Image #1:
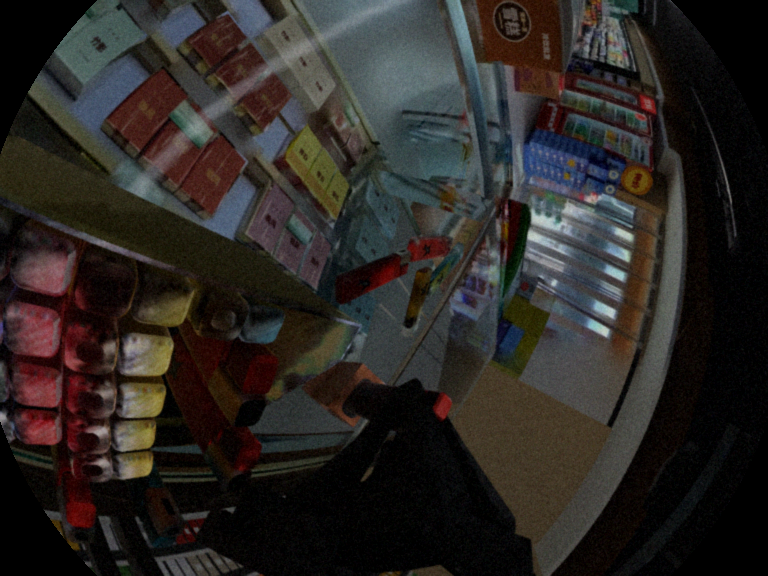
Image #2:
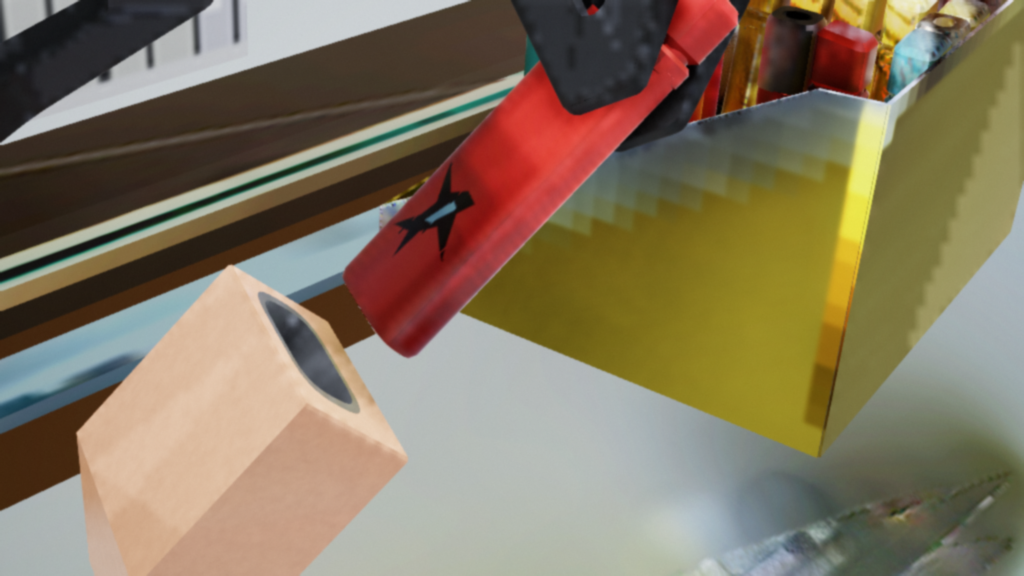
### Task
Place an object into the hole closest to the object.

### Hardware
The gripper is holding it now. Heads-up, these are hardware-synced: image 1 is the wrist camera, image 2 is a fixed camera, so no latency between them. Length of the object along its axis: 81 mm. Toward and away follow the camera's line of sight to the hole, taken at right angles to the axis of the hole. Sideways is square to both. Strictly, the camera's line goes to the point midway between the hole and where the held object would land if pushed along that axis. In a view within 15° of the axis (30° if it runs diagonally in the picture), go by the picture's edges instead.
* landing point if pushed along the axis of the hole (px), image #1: [350, 394]
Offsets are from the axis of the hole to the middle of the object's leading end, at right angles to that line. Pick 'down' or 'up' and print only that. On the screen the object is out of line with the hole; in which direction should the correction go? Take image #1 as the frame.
down
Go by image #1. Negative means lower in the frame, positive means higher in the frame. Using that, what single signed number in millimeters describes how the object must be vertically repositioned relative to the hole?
-0.9 mm
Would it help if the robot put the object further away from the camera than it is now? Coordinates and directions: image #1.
Yes
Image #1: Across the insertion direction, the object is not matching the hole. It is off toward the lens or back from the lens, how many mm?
Toward the lens, 7.4 mm.
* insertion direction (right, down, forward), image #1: [-0.51, 0.20, 0.84]
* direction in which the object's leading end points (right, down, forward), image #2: [-0.68, 0.71, 0.16]
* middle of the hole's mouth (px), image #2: [308, 351]
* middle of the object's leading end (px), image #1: [356, 396]
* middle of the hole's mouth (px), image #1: [359, 398]
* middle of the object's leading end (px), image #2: [373, 318]
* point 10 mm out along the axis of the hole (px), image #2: [347, 309]
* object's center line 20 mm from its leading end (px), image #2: [452, 235]
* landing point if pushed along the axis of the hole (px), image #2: [333, 361]
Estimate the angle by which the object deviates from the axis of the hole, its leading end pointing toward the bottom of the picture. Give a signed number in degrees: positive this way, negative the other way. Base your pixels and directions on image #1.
0.4
